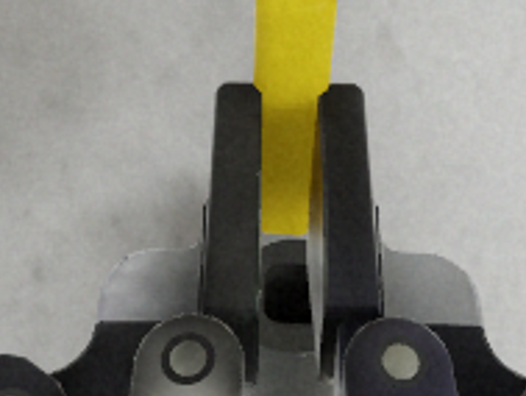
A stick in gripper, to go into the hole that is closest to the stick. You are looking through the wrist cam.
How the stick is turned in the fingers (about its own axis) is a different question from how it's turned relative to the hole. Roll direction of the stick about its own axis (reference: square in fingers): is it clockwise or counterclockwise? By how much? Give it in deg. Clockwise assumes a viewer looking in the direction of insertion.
Clockwise, 3.8°

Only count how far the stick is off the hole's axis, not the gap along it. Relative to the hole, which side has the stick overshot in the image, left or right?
Left

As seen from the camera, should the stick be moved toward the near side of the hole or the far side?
far

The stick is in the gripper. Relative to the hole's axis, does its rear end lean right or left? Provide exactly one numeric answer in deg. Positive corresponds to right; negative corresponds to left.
+1.3
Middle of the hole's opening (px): (297, 292)
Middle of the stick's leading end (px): (284, 214)
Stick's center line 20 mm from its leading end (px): (288, 136)
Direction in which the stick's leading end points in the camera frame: [-0.03, 0.74, 0.67]
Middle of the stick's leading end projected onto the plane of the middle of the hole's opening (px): (281, 307)
